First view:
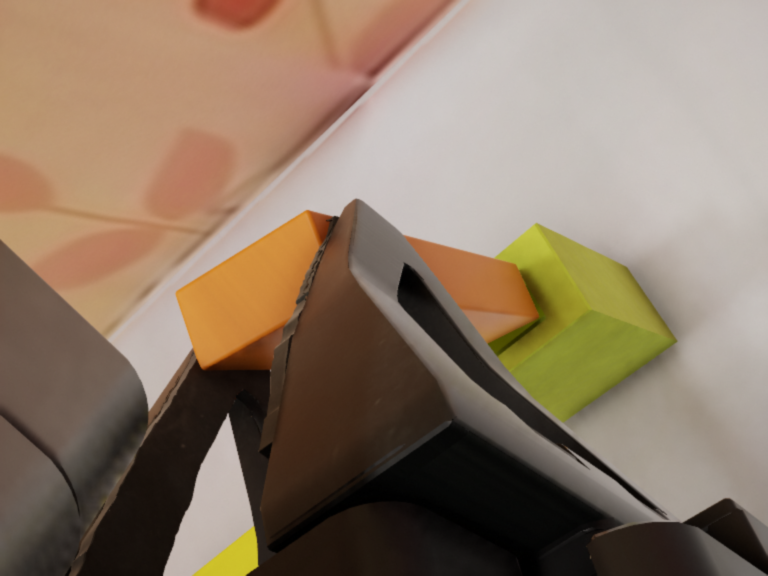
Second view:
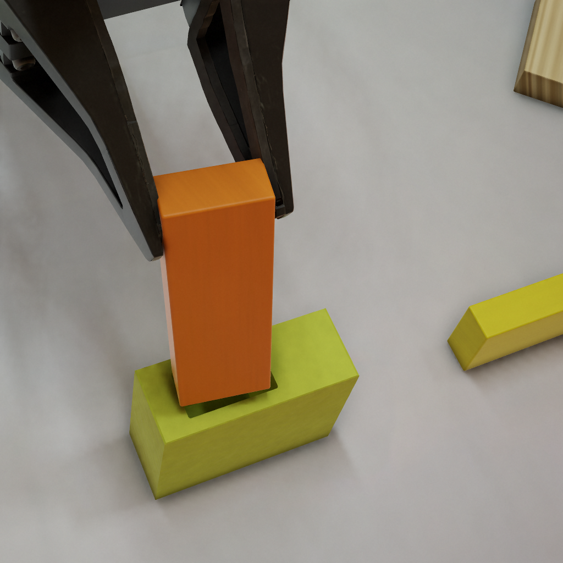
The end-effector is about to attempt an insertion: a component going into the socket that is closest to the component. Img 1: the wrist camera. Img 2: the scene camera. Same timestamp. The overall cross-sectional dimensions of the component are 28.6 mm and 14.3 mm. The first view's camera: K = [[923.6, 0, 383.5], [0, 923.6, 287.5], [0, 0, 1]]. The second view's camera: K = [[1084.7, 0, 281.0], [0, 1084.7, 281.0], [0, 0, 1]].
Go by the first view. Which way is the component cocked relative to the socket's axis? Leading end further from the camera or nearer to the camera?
further

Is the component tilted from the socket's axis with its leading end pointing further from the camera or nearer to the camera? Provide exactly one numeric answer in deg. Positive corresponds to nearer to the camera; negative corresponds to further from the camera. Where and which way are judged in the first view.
-10.3

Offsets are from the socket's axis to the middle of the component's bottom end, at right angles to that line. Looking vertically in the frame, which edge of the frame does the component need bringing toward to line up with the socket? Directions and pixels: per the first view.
The bottom edge

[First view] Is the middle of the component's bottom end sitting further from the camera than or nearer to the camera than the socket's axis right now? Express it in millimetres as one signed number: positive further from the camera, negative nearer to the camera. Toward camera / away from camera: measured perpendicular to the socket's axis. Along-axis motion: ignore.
-0.7

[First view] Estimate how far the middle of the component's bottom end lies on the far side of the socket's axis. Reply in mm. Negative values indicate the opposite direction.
-0.7

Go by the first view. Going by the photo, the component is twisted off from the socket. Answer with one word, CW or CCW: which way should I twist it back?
CCW
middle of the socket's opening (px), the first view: (482, 328)
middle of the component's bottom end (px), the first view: (476, 316)
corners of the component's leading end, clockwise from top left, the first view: (416, 315), (516, 262), (540, 317), (438, 368)
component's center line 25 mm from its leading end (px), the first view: (431, 311)
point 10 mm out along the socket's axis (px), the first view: (460, 322)
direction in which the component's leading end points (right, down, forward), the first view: [0.48, 0.07, 0.88]
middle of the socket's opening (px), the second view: (224, 380)
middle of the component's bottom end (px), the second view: (220, 379)
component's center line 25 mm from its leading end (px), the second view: (219, 333)
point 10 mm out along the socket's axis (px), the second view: (228, 367)
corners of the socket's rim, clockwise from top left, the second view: (170, 373), (258, 343), (278, 387), (189, 418)
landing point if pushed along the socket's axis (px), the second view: (219, 385)
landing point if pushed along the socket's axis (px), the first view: (487, 319)
